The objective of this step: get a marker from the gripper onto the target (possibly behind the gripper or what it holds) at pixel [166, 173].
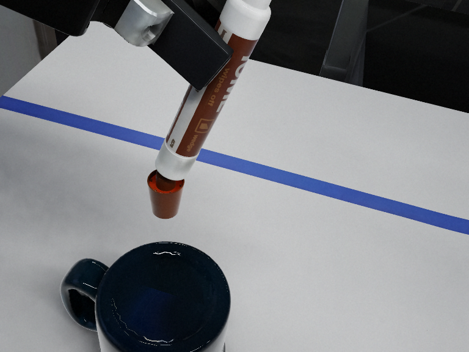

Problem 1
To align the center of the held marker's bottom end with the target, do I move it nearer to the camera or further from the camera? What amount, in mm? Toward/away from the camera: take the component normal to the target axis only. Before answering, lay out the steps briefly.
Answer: Leading end at (171, 167), target at (166, 173)
Gap along the axis ≈ 3.2 mm
Pushed straight on, it lands at (171, 172)
Its miss has a component of 1.2 px further from the camera
Scale that way ≈ 1.4 px/mm
Offset = 1.2 / 1.4 = 0.9 mm
So: nearer, 0.9 mm
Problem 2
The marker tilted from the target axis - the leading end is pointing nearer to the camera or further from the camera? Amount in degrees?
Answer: 0°
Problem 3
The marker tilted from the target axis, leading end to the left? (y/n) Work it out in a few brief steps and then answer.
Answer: Leading end at (171, 167)
50 mm back along its center line: (209, 89)
If it were straight, that would be at (174, 83)
The difference has a component of 35.2 px to the right
At about 2.35 px/mm, that's 35.2 / 2.35 = 15.0 mm
Its back end leans asin(15.0 / 50) = 17° that way, so its leading end points to the left
So: yes
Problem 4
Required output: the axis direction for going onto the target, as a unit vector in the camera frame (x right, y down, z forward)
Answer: [-0.12, 0.70, 0.71]
